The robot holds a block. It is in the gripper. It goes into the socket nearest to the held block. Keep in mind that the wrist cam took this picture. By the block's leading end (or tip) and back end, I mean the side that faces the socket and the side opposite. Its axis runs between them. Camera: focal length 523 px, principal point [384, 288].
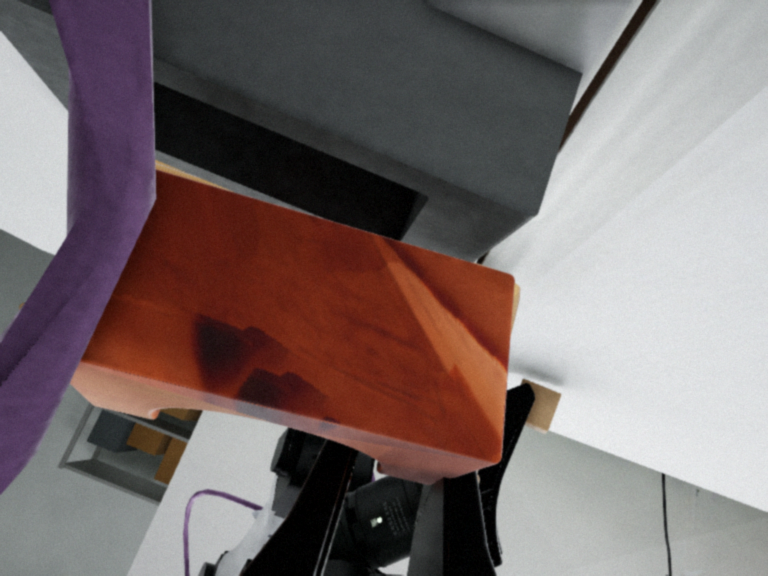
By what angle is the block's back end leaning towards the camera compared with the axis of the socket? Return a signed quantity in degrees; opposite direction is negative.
+16
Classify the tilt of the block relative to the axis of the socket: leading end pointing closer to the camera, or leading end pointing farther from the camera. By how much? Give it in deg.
16° farther
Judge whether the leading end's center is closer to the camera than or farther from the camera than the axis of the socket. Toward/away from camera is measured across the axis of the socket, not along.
Closer
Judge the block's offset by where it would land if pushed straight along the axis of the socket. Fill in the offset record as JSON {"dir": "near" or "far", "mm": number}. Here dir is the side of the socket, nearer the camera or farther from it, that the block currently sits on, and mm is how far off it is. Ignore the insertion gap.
{"dir": "near", "mm": 5.8}
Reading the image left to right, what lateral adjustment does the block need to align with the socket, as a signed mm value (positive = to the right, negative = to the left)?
-17.1 mm
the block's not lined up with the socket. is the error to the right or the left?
to the right
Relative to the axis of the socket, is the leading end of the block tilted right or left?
Left
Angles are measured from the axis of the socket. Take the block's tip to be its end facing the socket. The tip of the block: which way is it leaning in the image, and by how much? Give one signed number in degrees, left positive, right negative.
4°
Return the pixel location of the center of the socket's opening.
[257, 163]
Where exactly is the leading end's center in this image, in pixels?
[320, 265]
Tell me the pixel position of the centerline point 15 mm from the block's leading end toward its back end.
[297, 344]
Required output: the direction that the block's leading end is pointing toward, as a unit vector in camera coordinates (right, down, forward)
[0.18, -0.86, 0.47]
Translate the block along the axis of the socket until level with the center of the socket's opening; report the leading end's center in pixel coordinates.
[349, 194]
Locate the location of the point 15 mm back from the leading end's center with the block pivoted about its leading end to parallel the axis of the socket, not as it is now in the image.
[286, 346]
